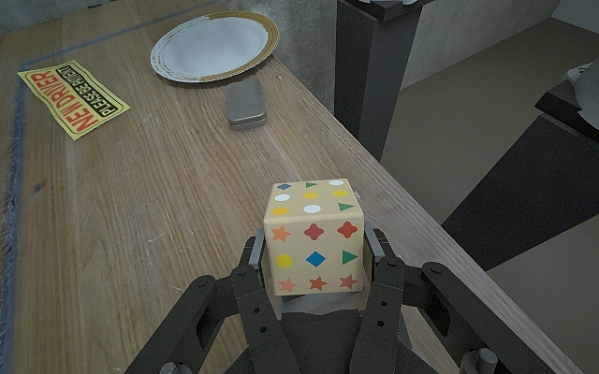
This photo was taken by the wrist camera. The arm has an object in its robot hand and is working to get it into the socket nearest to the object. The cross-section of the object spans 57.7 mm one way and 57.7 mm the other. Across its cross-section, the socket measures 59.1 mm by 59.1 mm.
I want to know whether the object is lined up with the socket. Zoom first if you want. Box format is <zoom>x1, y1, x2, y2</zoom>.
<zoom>220, 140, 440, 360</zoom>
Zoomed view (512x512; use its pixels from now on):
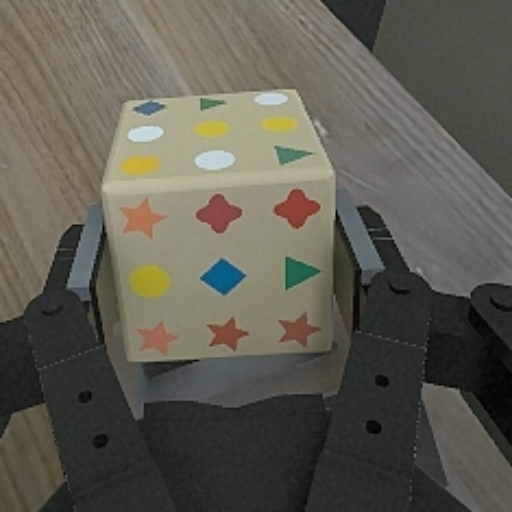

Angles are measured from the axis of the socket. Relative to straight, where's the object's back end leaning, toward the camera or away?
It's leaning toward the camera.

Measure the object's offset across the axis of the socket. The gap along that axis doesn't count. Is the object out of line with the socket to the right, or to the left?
right

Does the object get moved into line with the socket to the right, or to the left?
left

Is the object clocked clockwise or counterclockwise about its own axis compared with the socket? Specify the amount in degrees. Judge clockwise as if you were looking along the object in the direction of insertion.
11° clockwise

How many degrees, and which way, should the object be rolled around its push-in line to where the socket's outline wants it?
11° counterclockwise.

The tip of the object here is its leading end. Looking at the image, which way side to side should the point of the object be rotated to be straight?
Right

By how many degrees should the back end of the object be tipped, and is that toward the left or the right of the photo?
10°, toward the left.

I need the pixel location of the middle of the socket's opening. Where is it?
[223, 342]

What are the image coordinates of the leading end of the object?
[223, 292]

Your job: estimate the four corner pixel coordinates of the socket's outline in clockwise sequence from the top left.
[133, 338], [283, 285], [341, 348], [138, 423]

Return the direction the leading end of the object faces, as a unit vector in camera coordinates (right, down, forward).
[0.08, 0.92, 0.38]

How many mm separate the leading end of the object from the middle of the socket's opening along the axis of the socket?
16 mm

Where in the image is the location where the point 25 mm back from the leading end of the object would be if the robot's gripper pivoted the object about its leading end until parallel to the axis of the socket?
[200, 218]

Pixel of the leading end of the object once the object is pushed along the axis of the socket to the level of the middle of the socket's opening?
[238, 339]

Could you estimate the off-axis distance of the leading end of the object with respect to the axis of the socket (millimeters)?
5
